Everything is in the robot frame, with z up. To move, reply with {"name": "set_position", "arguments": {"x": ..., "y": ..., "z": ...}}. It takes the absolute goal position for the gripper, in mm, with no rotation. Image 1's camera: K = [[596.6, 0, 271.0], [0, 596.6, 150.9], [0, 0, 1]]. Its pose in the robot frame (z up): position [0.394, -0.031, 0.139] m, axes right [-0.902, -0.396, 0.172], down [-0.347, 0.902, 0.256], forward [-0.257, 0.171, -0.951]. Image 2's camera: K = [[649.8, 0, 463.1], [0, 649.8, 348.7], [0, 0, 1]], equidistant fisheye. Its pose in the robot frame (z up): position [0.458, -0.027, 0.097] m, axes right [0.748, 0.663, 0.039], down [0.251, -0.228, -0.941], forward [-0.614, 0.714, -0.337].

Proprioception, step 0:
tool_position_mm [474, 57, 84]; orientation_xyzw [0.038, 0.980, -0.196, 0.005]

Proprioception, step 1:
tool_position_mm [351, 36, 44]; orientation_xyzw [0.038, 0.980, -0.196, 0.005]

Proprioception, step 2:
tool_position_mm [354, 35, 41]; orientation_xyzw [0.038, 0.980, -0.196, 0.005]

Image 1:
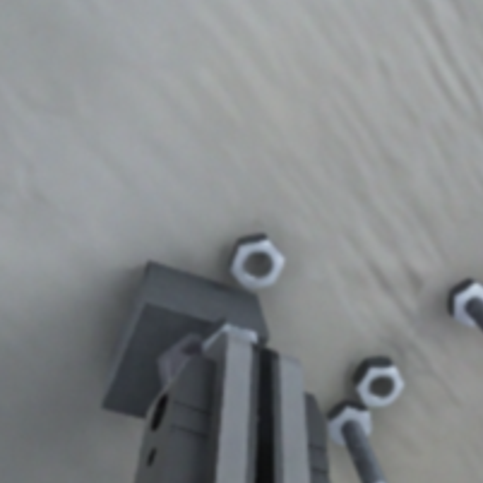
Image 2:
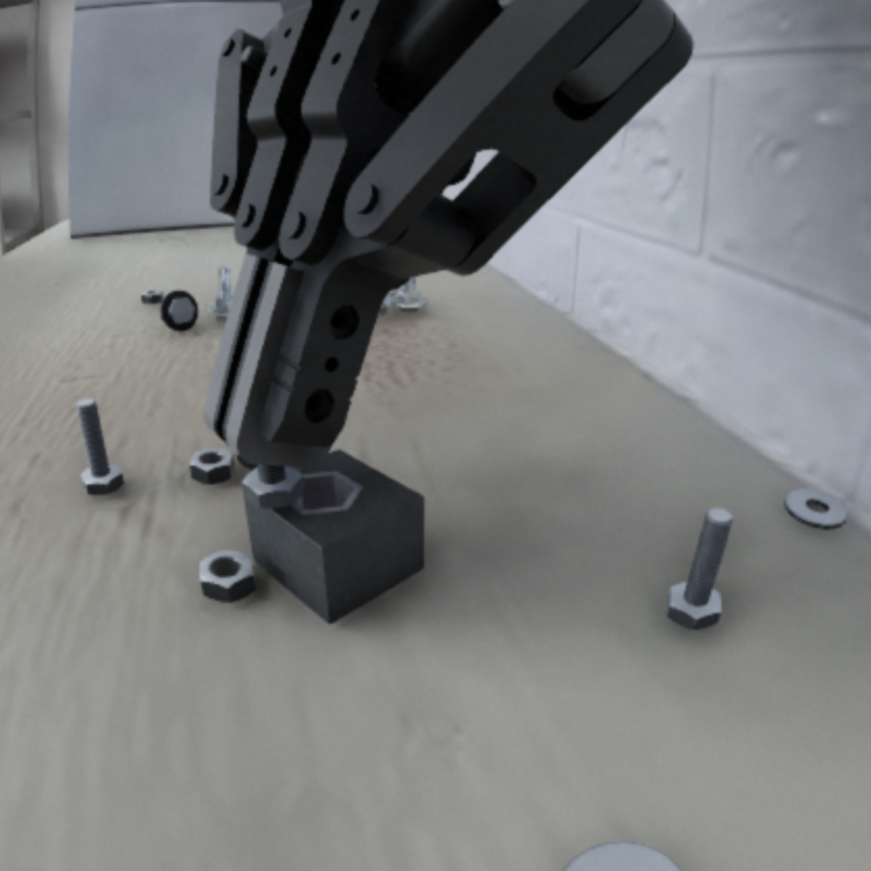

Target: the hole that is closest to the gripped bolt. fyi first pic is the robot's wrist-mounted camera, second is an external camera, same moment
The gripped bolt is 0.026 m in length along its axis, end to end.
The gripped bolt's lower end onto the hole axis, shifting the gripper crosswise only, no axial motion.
{"name": "set_position", "arguments": {"x": 357, "y": 45, "z": 41}}
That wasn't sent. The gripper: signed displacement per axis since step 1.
[3, -1, -3]
